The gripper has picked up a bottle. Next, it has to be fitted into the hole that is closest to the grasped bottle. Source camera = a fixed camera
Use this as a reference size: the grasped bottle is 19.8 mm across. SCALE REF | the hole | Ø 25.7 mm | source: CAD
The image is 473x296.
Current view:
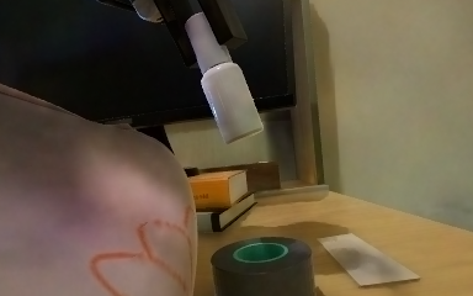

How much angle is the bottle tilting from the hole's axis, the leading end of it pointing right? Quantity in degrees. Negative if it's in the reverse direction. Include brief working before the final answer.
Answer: Leading end at (245, 137)
50 mm back along its center line: (204, 35)
If it were straight, that would be at (233, 29)
The difference has a component of 28.8 px left
At about 2.16 px/mm, that's 28.8 / 2.16 = 13.3 mm
Its top leans asin(13.3 / 50) = 15° that way, so its leading end points right
Answer: 15
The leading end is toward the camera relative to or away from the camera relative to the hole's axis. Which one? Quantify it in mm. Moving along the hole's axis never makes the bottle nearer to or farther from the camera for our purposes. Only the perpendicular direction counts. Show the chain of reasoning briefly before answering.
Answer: Leading end at (245, 137), hole at (260, 251)
Gap along the axis ≈ 60.1 mm
Pushed straight in, it lands at (258, 258)
Its miss has a component of 6.2 px toward the camera
Scale that way ≈ 0.68 px/mm
Offset = 6.2 / 0.68 = 9.1 mm
Answer: 9.1 mm toward
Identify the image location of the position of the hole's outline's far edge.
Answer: (259, 244)
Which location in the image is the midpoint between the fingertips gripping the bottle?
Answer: (216, 53)
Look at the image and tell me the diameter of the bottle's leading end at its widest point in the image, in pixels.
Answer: 42
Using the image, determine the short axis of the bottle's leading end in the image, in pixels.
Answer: 3
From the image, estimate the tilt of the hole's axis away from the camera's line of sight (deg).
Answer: 71
